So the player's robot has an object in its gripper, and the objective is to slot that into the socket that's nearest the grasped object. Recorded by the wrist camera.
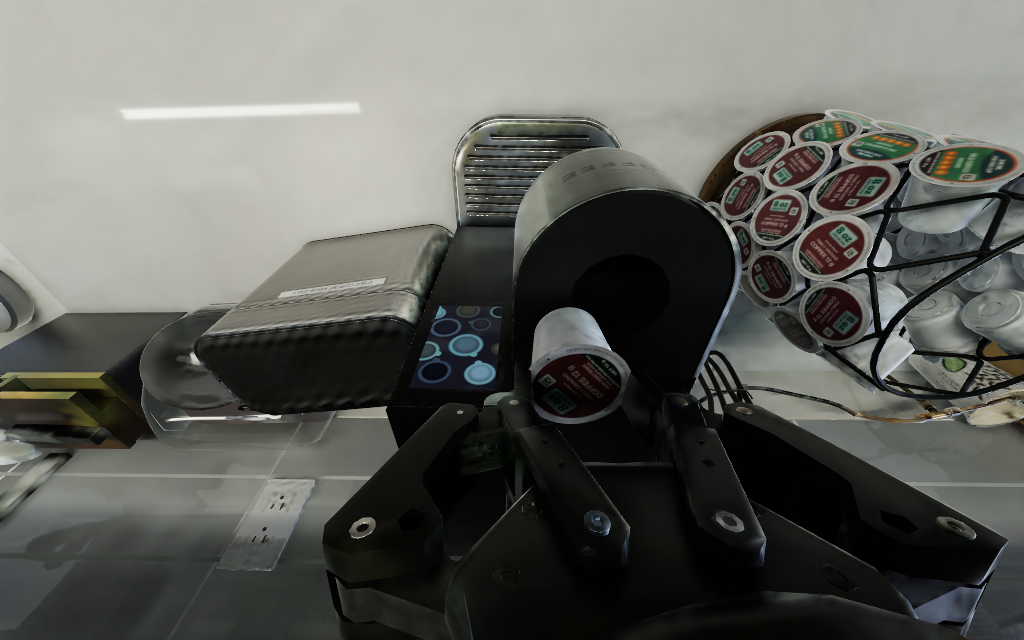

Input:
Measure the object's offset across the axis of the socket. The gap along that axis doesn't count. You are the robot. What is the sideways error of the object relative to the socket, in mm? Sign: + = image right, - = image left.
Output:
-33.6 mm
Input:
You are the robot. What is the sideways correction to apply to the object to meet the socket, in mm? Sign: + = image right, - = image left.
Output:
+33.6 mm
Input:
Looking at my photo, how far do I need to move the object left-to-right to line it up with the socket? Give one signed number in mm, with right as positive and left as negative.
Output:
+33.6 mm
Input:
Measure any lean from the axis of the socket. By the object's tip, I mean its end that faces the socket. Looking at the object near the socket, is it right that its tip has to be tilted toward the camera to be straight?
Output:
Yes
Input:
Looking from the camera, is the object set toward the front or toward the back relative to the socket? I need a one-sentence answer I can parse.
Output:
It is set toward the back.
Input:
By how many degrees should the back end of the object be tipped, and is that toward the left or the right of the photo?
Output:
2°, toward the left.
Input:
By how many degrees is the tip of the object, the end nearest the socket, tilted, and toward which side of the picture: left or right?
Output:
2° to the left
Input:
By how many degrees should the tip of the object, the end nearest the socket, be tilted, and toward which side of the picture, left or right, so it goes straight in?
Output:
2° to the right
